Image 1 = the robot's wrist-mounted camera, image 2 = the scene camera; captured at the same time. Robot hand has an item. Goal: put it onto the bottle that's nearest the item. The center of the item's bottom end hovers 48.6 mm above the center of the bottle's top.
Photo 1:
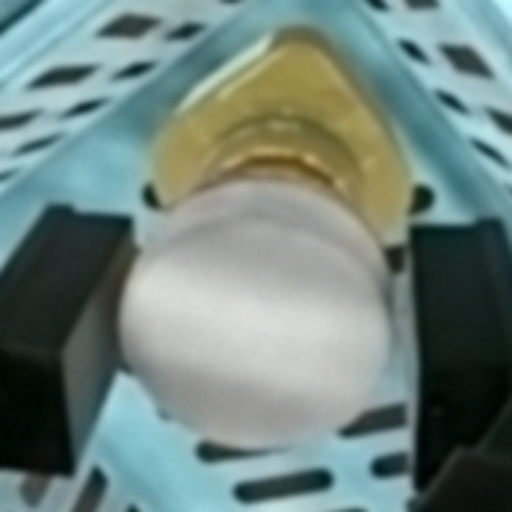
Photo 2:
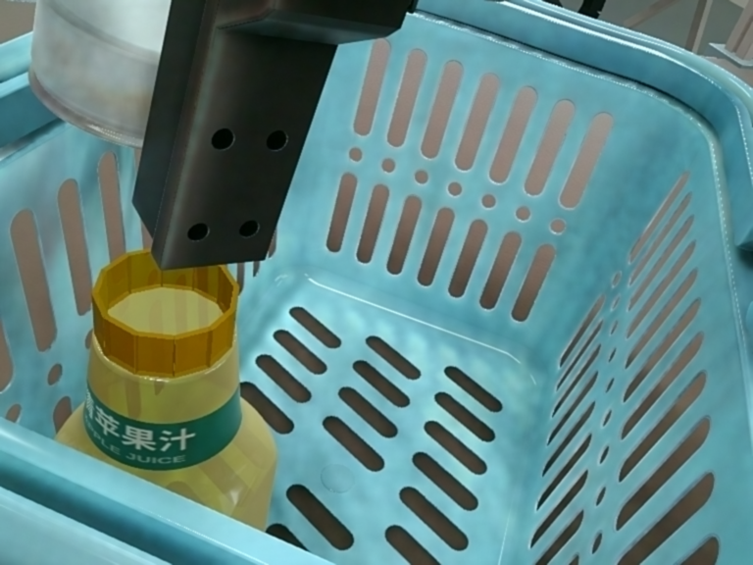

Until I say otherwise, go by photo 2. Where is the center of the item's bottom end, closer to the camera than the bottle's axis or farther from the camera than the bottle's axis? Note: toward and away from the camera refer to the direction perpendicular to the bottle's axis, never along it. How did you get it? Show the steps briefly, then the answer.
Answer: Photo 2: leading end at [142, 98], bottle at [168, 289]
Photo 1: leading end at [265, 289], bottle at [271, 244]
Let g be the gap along the axis, d the offset away from photo 2's camera, and s the offset to the right in photo 2
s ≈ -5.5 mm
In photo 2 it looks 35.7 mm out along the axis: 0.75 g + 0.66 d + 0.01 s = 35.7
In photo 1 it looks 0.0 mm across the axis (right is positive): 0.97 d - 0.23 s = 0.0
Solving: g = 48.8 mm, d = -1.3 mm
Answer: Closer

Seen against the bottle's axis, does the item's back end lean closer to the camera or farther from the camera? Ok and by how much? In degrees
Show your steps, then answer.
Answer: If it were straight, the item would be seen about 63° from end-on
It's seen about 64° from end-on
Its back end leans 64 - 63 = 1° farther from the camera, so its leading end points closer to the camera
Answer: 1° farther

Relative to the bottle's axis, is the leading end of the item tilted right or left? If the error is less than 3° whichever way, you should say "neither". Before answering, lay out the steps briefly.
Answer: Leading end at [142, 98]
10 mm back along its center line: [152, 48]
If it were straight, that would be at [142, 47]
The difference has a component of 9.8 px right
At about 5.88 px/mm, that's 9.8 / 5.88 = 1.7 mm
Its back end leans asin(1.7 / 10) = 10° that way, so its leading end points left
Answer: Left
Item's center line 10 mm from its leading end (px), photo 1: [259, 319]
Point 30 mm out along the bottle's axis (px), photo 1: [265, 288]
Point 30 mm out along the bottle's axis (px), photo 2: [170, 180]
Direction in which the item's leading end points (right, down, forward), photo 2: [-0.36, 0.75, 0.55]
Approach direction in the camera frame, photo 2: [-0.20, 0.76, 0.62]
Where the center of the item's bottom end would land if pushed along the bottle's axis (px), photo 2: [143, 292]
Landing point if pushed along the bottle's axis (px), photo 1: [275, 217]
